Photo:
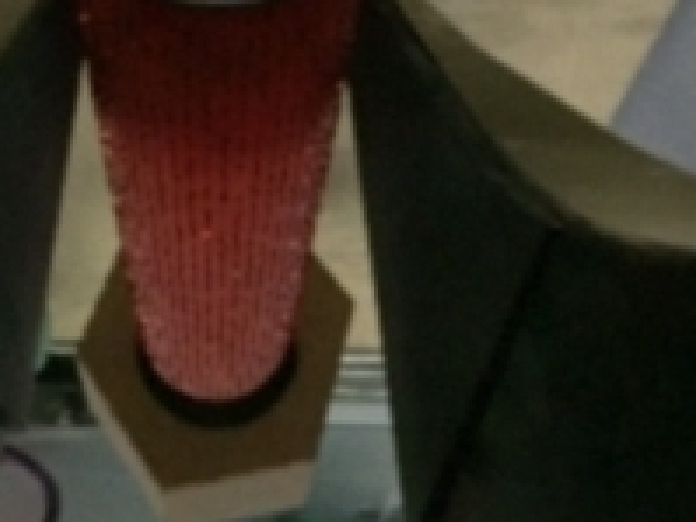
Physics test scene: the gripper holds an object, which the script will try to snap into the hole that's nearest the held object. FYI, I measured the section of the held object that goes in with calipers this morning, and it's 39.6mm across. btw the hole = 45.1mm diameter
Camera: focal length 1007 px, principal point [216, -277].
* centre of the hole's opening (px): [217, 327]
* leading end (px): [216, 310]
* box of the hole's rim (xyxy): [132, 237, 302, 428]
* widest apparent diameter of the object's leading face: 172 px
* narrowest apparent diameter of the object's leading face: 153 px
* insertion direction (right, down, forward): [0.00, 0.73, 0.68]
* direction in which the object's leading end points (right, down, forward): [0.00, 0.70, 0.71]
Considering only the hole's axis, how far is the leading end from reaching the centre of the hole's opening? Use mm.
Can't tell exactly at this size: roughly 17 to 49 mm. A closer look would help.
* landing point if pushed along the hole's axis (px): [216, 340]
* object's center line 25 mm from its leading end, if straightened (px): [215, 273]
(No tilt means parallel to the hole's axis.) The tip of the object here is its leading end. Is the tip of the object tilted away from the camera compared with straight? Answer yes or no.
yes
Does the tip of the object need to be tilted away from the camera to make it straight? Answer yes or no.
no
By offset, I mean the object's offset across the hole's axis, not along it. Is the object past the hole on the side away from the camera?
No
